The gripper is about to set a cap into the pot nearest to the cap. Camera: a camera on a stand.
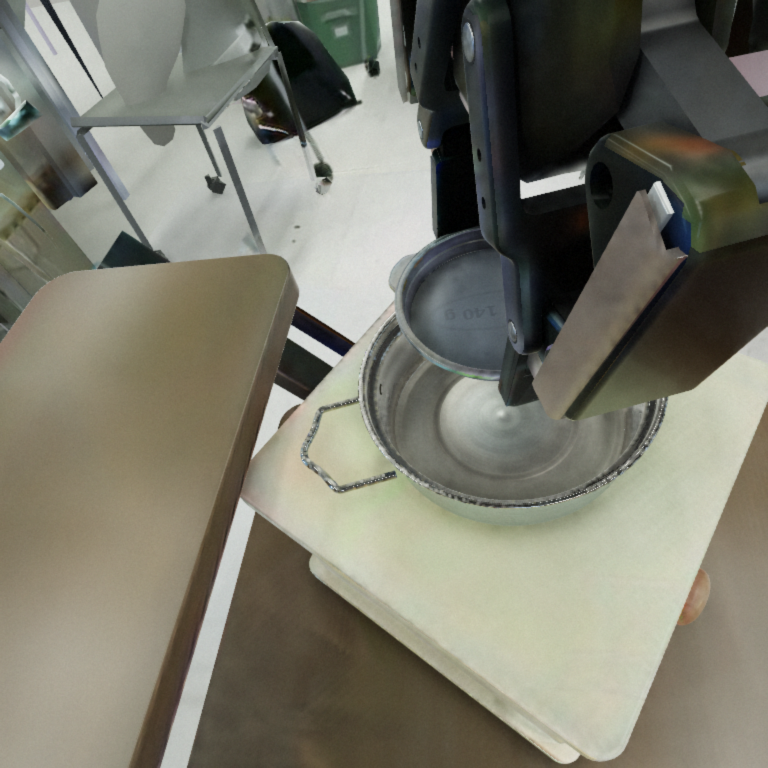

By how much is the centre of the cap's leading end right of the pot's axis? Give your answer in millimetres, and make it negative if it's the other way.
-2.4
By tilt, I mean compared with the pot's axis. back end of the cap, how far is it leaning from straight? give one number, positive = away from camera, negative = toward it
-4.0°
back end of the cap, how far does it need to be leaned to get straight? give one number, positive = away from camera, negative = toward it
+4.0°
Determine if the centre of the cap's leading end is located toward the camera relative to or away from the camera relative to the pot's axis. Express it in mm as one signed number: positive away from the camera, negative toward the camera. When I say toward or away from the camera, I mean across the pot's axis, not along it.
17.2
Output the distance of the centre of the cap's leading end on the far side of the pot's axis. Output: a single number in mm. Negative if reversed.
17.2
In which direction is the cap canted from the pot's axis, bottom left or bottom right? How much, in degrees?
Left, 3.0°
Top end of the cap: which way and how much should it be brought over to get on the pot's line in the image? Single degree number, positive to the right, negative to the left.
-3.0°
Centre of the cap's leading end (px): (494, 309)
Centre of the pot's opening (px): (503, 368)
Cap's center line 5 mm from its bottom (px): (495, 299)
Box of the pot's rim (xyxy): [363, 271, 661, 500]
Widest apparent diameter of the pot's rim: 299 px
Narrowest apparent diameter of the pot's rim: 230 px
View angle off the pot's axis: 38.3°
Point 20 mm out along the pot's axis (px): (502, 327)
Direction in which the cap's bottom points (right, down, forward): [0.14, 0.54, 0.83]
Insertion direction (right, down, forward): [0.19, 0.60, 0.78]
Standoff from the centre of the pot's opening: 10.5 mm
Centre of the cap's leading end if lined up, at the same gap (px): (502, 347)
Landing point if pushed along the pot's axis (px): (495, 330)
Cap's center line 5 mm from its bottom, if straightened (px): (494, 299)
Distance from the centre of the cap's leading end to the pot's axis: 17.4 mm
